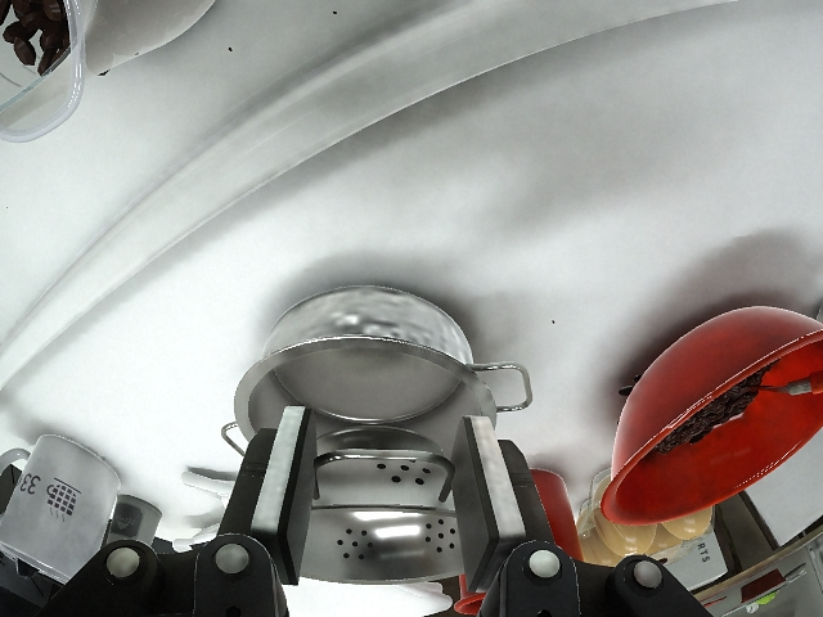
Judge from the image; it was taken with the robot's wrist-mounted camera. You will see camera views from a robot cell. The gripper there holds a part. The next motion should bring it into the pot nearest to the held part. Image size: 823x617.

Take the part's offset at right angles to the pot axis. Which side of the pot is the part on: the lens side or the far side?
the far side
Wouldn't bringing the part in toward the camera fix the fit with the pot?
Yes
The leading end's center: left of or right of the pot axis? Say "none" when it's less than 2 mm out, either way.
right
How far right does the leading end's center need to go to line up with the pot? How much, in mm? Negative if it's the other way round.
-4
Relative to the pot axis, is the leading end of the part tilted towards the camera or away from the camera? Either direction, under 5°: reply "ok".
ok
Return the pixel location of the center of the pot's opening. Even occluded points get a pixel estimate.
(364, 433)
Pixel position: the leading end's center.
(374, 462)
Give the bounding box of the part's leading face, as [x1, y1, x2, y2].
[305, 425, 443, 490]
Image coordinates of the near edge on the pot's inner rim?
(366, 348)
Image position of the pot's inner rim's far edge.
(363, 485)
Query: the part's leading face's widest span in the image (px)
139 px
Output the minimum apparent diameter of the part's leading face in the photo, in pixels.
66 px
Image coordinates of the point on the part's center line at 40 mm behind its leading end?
(375, 557)
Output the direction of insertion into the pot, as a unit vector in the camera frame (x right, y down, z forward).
[-0.03, -0.63, 0.77]
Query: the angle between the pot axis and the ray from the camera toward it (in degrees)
56°
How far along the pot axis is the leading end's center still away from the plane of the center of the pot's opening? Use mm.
4 mm
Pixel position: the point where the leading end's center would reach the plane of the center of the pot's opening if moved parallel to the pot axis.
(374, 455)
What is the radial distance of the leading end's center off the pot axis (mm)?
17 mm
